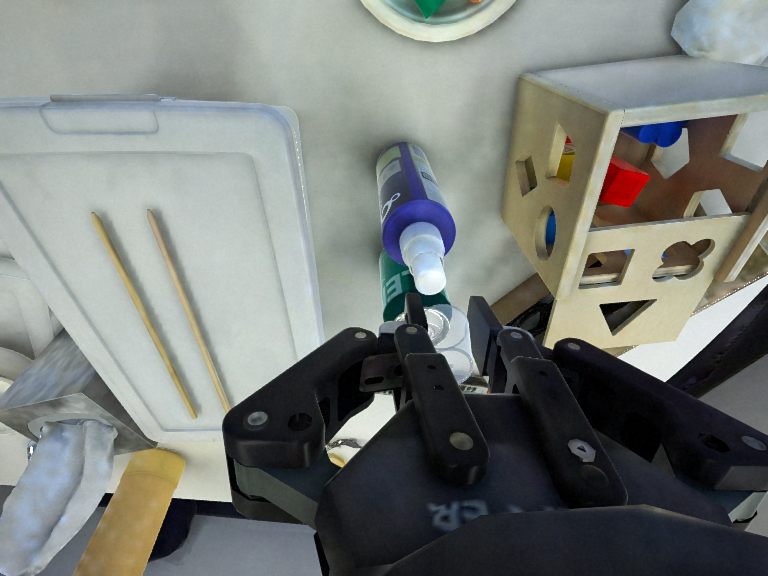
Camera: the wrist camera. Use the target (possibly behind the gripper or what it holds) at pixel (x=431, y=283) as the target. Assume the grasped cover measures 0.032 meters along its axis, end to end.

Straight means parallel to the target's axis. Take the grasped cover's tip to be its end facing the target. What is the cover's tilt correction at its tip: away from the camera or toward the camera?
The tip needs 15° toward the camera.
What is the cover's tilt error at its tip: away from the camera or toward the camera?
The tip is off by 15° away from the camera.
